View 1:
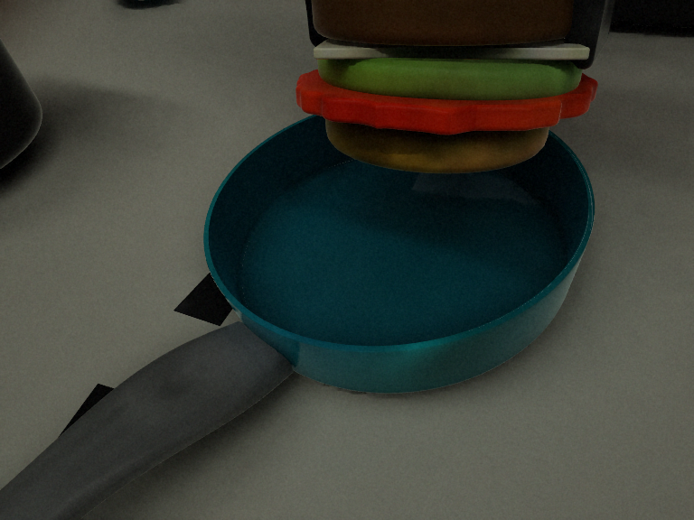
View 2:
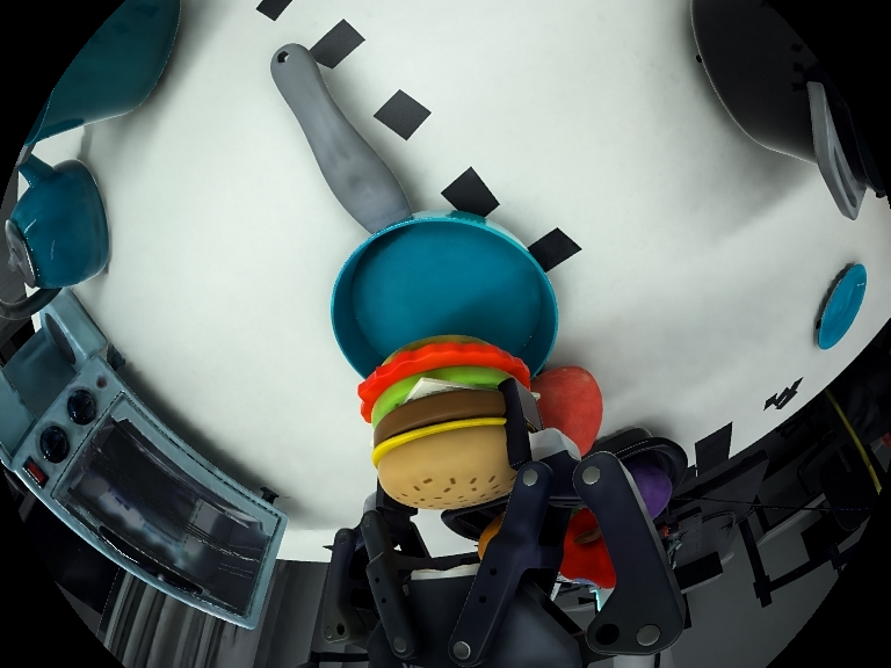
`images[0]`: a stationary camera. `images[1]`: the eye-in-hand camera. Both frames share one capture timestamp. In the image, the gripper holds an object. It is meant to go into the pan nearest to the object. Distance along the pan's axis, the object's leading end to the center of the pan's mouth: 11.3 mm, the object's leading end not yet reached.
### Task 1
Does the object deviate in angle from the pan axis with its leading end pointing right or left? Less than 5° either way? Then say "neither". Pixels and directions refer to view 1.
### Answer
left
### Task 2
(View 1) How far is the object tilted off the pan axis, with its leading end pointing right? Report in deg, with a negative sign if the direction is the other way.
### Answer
-7
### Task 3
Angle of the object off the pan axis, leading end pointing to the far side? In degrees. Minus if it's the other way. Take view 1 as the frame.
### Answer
-17
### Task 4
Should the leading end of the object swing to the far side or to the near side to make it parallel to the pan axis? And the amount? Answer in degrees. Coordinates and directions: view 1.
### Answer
17° to the far side
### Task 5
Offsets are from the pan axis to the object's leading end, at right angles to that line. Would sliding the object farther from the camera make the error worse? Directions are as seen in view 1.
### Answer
Yes
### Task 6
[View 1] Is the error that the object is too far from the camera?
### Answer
Yes
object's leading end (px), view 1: x=431, y=141
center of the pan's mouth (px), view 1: x=387, y=191
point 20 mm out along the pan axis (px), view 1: x=380, y=134
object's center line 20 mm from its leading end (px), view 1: x=437, y=69
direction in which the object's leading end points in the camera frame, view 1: [0.01, 0.87, 0.50]
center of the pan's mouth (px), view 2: x=441, y=333
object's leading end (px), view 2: x=441, y=372
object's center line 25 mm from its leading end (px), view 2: x=449, y=417
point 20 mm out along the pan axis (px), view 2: x=438, y=359
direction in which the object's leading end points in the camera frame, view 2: [-0.15, -0.75, 0.65]
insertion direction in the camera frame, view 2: [0.07, -0.58, 0.81]
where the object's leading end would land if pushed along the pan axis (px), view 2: x=442, y=357
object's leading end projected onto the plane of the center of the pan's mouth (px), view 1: x=433, y=173
